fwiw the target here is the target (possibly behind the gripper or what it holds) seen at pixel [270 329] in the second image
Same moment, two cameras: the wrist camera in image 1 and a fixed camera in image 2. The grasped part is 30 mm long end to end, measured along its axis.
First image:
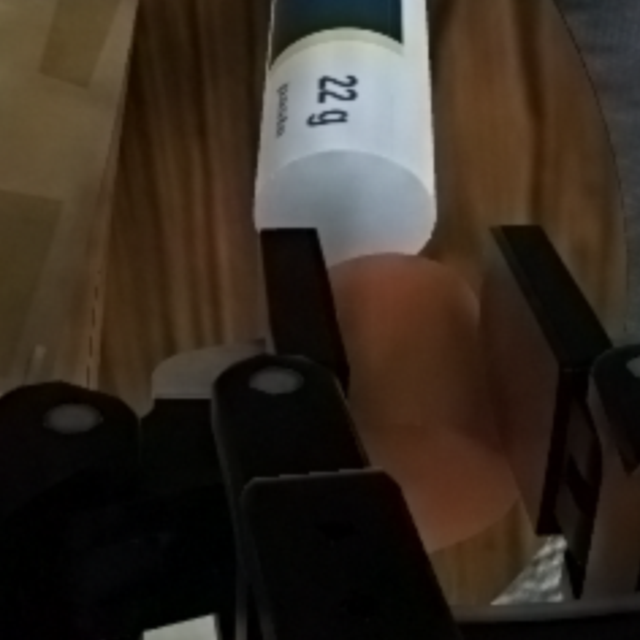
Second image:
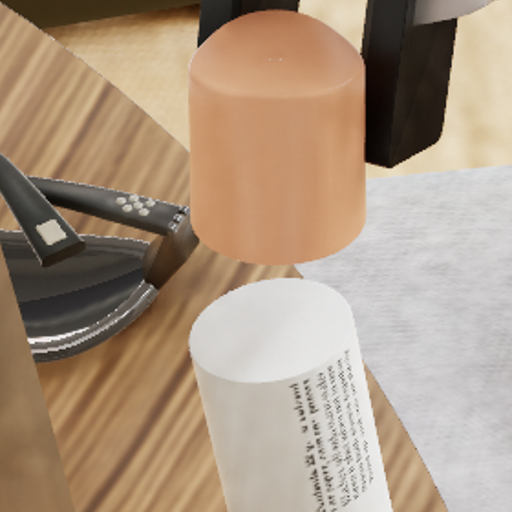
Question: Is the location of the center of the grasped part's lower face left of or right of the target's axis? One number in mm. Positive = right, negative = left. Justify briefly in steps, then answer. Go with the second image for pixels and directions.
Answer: Leading end at x=278, y=217, target at x=270, y=329
Gap along the axis ≈ 22.6 mm
Pushed straight on, it lands at x=302, y=329
Its miss has a component of 31.4 px right
Scale that way ≈ 6.22 px/mm
Offset = 31.4 / 6.22 = 5.0 mm
Answer: 5.0
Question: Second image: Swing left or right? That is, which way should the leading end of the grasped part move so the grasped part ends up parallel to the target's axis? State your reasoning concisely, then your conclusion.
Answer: Leading end at x=278, y=217
20 mm back along its center line: x=276, y=108
If it were straight, that would be at x=256, y=114
The difference has a component of 20.9 px right
At about 6.5 px/mm, that's 20.9 / 6.5 = 3.2 mm
Its tail end leans asin(3.2 / 20) = 9° that way, so its leading end points left
Answer: Right
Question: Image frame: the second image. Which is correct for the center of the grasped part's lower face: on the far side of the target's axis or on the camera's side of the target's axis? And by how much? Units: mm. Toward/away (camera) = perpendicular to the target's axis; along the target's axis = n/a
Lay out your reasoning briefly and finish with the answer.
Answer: The second image: leading end at x=278, y=217, target at x=270, y=329
The first image: leading end at x=379, y=330, target at x=344, y=217
Let g be the gap along the axis, d the offset away from the second image's camera, and s the offset to the right in the second image
s ≈ 5.1 mm
In the second image it looks 16.8 mm out along the axis: 0.79 g + 0.61 d = 16.8
In the first image it looks 15.1 mm out along the axis: 0.7 g - 0.6 d - 0.38 s = 15.1
Solving: g = 22.7 mm, d = -1.9 mm
Answer: Camera's side, 1.9 mm
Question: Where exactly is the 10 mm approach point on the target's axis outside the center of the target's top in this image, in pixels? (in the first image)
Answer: x=342, y=267
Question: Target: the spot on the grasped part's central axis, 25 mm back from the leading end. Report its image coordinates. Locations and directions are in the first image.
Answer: x=401, y=469
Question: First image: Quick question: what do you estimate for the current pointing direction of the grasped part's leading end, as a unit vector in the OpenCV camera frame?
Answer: [0.02, -0.55, 0.83]
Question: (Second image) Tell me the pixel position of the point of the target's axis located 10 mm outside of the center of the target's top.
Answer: x=259, y=280
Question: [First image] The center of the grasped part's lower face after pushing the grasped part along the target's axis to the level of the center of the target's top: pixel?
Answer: x=380, y=213
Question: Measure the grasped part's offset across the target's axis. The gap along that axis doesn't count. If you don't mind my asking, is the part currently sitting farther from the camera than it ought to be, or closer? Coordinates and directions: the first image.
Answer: closer
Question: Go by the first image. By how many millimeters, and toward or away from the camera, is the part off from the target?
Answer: 1.1 mm toward the camera.
